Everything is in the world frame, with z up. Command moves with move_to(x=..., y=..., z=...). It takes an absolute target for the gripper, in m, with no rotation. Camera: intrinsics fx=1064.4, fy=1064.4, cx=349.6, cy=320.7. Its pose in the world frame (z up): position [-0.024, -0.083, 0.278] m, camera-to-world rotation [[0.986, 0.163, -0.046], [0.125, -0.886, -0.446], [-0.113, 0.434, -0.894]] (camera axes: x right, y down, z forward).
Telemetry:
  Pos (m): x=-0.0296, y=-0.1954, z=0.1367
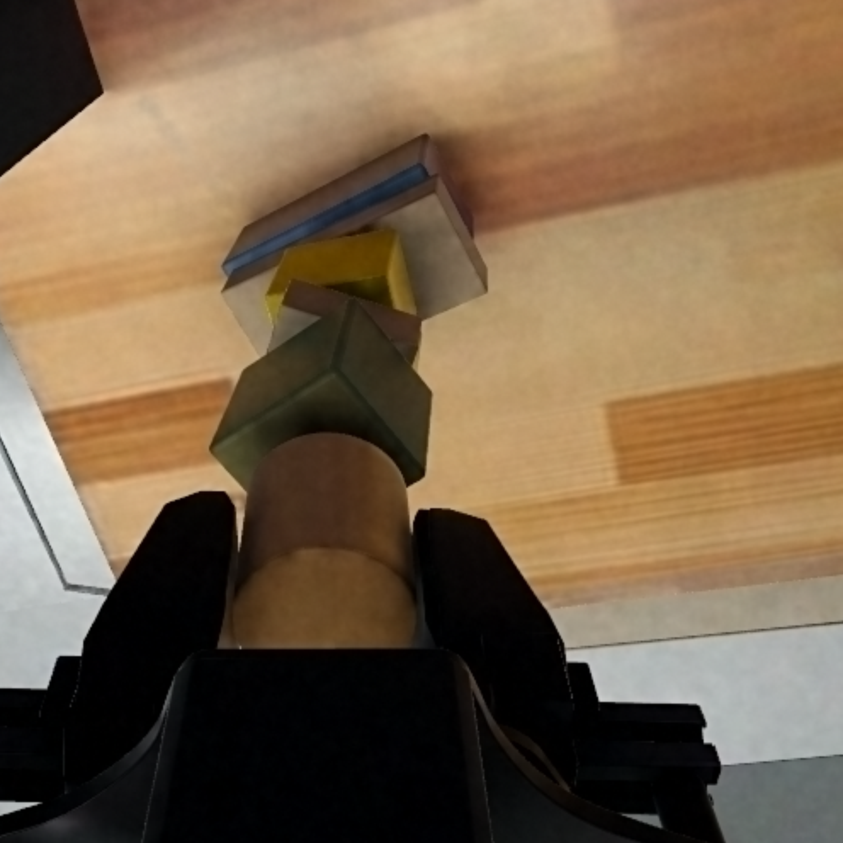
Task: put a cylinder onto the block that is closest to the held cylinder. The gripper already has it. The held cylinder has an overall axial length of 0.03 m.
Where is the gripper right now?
x=-0.0296, y=-0.1954, z=0.1367
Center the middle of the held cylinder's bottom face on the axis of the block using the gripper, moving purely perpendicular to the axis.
move_to(x=-0.0329, y=-0.1935, z=0.1367)
